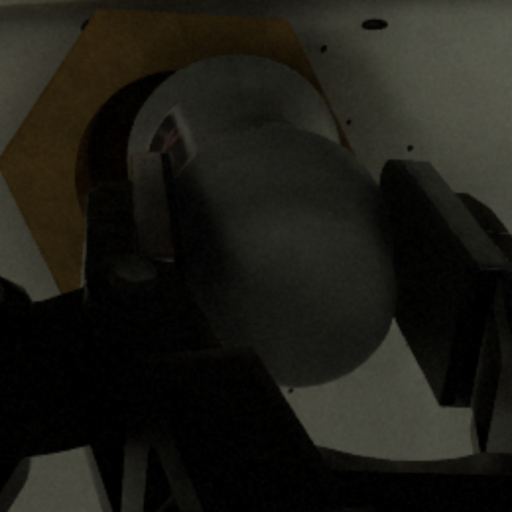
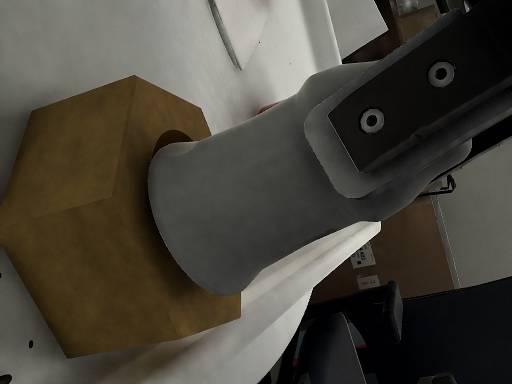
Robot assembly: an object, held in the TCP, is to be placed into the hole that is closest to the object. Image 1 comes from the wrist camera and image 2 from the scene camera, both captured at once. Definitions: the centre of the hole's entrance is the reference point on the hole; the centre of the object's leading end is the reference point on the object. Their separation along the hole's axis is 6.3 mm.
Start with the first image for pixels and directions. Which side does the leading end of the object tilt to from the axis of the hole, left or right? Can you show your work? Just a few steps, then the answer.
Leading end at (232, 156)
50 mm back along its center line: (276, 250)
If it were straight, that would be at (248, 195)
The difference has a component of 29.3 px right
At about 6.28 px/mm, that's 29.3 / 6.28 = 4.7 mm
Its tail end leans asin(4.7 / 50) = 5° that way, so its leading end points left
So: left
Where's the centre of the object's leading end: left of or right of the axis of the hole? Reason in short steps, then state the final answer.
Leading end at (232, 156), hole at (180, 176)
Gap along the axis ≈ 6.3 mm
Pushed straight in, it lands at (230, 152)
Its miss has a component of 49.5 px right
Scale that way ≈ 4.64 px/mm
Offset = 49.5 / 4.64 = 10.7 mm
So: right
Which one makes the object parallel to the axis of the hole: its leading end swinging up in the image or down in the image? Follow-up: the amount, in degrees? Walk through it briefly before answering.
Leading end at (232, 156)
50 mm back along its center line: (276, 250)
If it were straight, that would be at (248, 195)
The difference has a component of 56.4 px down in the image
At about 6.15 px/mm, that's 56.4 / 6.15 = 9.2 mm
Its tail end leans asin(9.2 / 50) = 11° that way, so its leading end points up in the image
So: down, 11°
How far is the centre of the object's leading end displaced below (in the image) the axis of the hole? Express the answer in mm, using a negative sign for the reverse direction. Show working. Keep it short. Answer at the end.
Leading end at (232, 156), hole at (180, 176)
Gap along the axis ≈ 6.3 mm
Pushed straight in, it lands at (230, 152)
Its miss has a component of 24.5 px up in the image
Scale that way ≈ 4.58 px/mm
Offset = 24.5 / 4.58 = 5.3 mm
So: -5.3
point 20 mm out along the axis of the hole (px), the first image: (181, 191)
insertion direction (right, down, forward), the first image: [0.10, -0.05, 0.99]
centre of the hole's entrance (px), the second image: (193, 206)
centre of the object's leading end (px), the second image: (201, 220)
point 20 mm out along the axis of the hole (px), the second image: (255, 190)
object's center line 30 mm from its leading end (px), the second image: (295, 173)
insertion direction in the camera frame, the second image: [-0.92, 0.23, 0.31]
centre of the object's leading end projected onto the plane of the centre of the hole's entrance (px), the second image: (180, 225)
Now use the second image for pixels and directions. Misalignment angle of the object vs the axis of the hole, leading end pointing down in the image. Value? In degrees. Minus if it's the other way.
11
